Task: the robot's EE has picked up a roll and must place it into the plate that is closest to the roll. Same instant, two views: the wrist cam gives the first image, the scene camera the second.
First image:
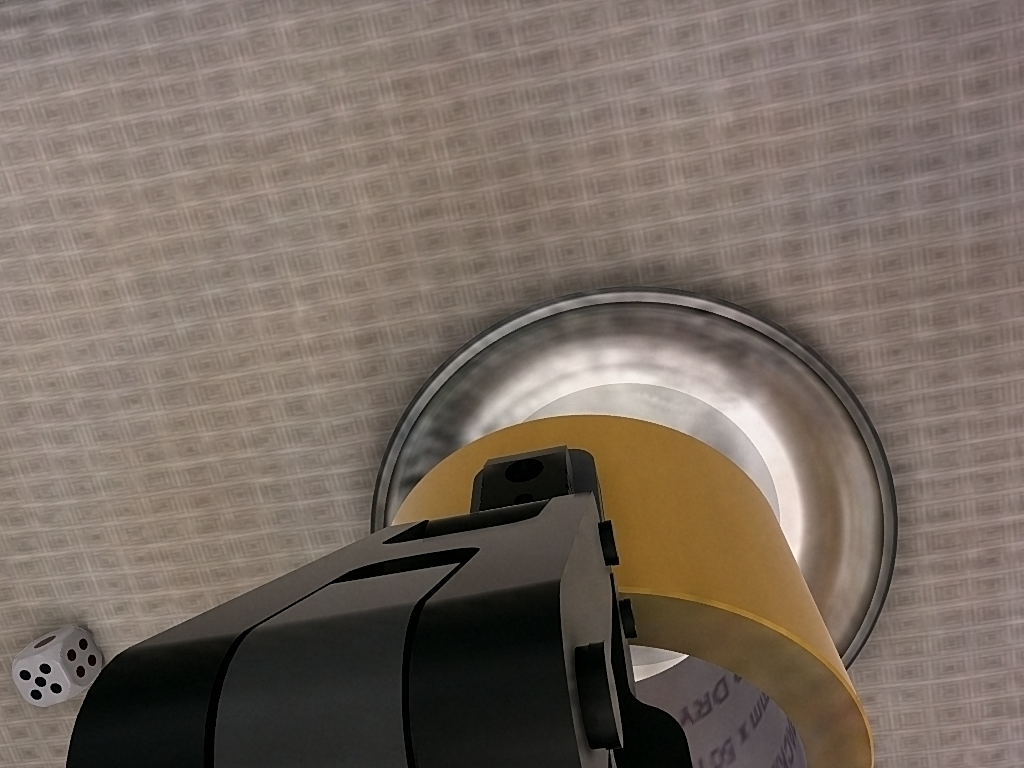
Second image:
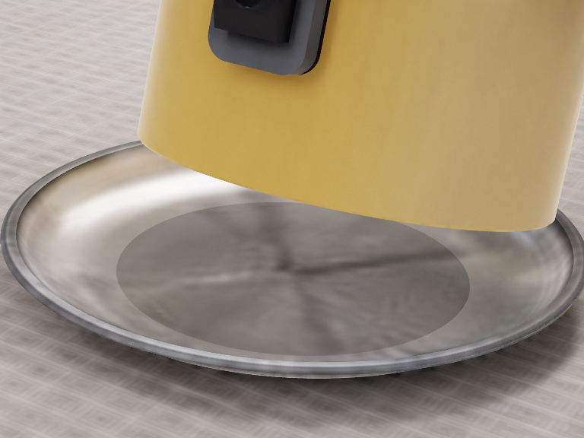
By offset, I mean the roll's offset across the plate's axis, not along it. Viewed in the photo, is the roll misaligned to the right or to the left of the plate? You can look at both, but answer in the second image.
Right

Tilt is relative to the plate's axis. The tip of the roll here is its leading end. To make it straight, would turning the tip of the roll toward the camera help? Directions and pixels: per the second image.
No

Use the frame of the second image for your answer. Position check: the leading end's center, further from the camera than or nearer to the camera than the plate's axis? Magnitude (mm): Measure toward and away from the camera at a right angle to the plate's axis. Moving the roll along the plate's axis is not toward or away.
Nearer, 7.2 mm

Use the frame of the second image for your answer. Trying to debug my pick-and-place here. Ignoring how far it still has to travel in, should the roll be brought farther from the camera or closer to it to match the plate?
Farther

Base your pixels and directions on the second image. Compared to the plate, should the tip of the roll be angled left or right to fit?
Right.
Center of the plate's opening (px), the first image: [628, 549]
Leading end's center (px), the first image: [581, 584]
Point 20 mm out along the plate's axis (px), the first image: [636, 585]
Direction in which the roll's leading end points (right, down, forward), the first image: [0.03, -0.47, 0.88]
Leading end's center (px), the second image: [345, 173]
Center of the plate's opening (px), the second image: [295, 227]
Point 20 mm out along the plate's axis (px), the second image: [300, 149]
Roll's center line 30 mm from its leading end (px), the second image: [371, 45]
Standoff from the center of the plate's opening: 17.5 mm
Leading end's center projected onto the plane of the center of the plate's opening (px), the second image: [340, 242]
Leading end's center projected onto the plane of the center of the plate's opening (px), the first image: [579, 552]
